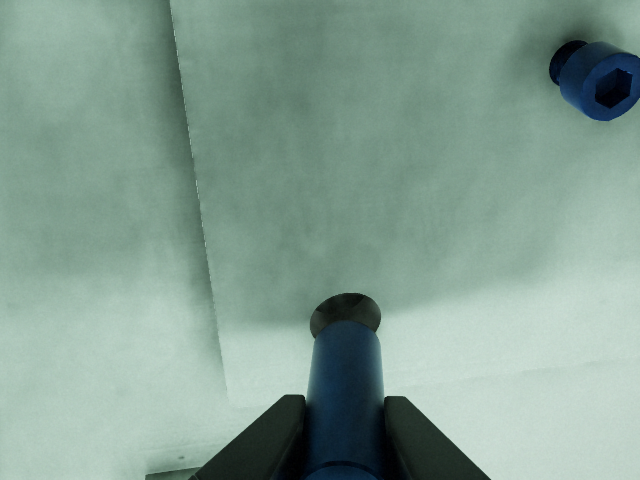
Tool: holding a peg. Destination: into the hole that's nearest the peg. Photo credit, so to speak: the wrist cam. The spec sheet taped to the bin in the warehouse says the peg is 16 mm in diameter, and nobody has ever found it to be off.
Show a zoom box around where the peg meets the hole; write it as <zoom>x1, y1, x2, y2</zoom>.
<zoom>250, 170, 560, 480</zoom>
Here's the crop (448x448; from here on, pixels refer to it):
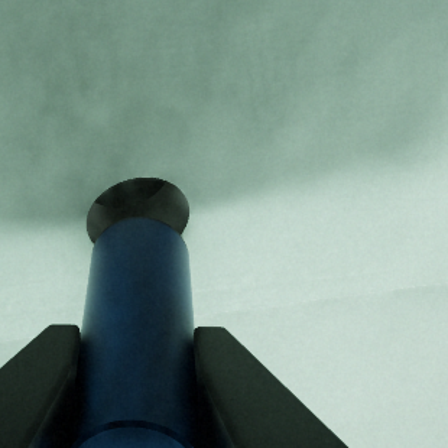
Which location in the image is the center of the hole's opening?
(138, 219)
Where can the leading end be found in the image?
(140, 258)
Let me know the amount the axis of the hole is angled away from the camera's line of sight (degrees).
42°
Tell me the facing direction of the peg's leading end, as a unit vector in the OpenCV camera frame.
[0.06, -0.33, 0.94]
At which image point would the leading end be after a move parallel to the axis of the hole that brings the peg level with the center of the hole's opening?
(134, 238)
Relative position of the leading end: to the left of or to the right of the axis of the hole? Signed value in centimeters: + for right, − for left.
-0.15
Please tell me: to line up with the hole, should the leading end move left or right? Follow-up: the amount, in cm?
Right, 0.15 cm
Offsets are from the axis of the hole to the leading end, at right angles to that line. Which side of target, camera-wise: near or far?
Far.
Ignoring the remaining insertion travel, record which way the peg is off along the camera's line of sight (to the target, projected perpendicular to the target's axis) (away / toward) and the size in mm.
Away, 3.9 mm
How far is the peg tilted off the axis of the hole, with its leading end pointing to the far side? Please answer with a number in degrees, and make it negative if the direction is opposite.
+16
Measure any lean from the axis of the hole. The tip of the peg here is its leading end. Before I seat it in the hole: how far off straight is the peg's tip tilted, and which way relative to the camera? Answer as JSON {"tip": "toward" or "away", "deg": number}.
{"tip": "away", "deg": 16}
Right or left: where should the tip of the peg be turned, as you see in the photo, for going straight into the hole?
left
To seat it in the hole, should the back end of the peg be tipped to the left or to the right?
right
